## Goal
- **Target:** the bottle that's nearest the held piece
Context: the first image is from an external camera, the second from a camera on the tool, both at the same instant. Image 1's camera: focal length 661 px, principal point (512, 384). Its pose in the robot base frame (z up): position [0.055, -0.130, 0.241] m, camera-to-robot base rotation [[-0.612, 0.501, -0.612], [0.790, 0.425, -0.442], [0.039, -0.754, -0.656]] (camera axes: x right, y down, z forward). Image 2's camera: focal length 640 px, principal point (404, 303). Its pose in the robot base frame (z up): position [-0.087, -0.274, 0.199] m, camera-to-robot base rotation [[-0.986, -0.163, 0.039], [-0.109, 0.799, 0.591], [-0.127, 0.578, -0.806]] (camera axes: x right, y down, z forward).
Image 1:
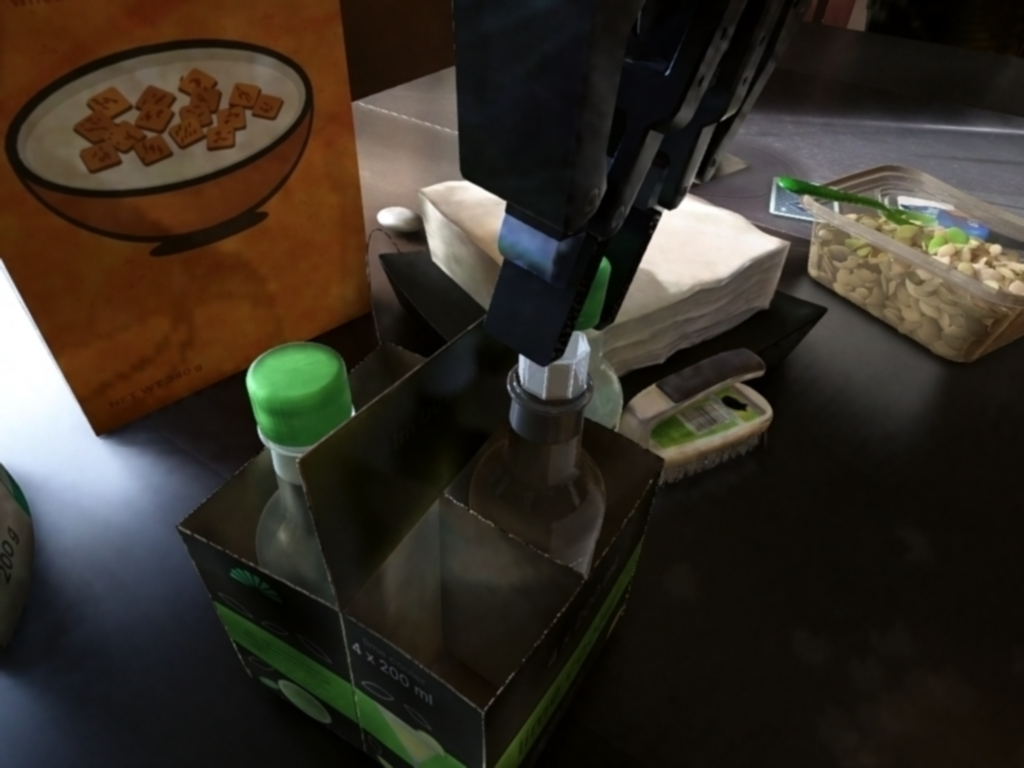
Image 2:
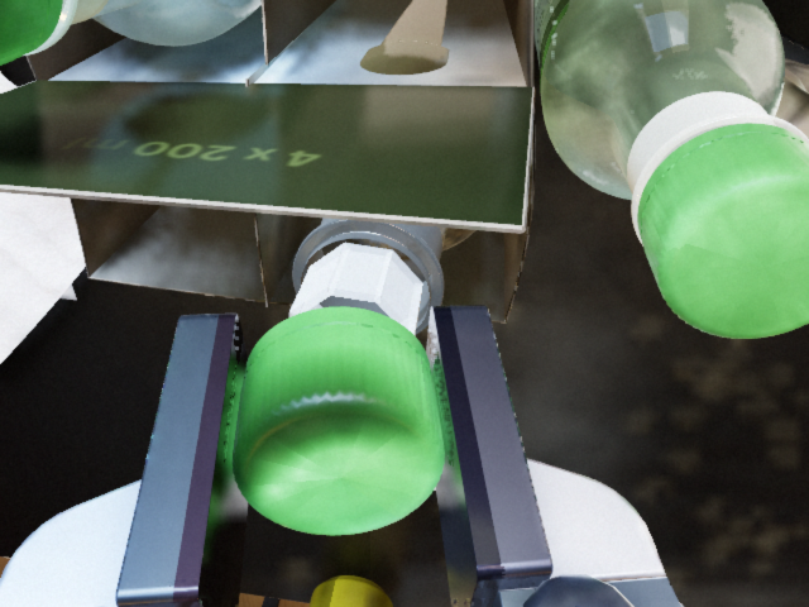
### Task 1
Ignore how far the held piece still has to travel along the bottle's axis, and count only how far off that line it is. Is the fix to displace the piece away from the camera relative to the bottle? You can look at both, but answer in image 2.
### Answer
Yes

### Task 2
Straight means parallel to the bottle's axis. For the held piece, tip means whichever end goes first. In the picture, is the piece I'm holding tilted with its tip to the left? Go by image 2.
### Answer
Yes

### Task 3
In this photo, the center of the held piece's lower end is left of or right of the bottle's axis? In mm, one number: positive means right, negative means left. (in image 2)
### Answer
0
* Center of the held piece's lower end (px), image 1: (554, 311)
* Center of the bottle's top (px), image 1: (555, 342)
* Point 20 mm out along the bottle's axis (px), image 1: (561, 284)
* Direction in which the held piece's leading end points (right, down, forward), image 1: [-0.15, 0.85, 0.50]
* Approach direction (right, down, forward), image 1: [-0.04, 0.75, 0.66]
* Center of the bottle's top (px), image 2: (350, 342)
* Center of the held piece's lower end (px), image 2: (339, 379)
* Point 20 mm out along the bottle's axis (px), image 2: (319, 439)
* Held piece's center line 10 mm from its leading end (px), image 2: (340, 433)
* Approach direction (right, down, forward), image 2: [0.13, -0.58, 0.81]
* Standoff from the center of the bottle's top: 10 mm
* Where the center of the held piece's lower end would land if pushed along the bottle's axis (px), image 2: (353, 334)
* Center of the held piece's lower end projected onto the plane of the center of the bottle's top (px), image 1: (551, 340)
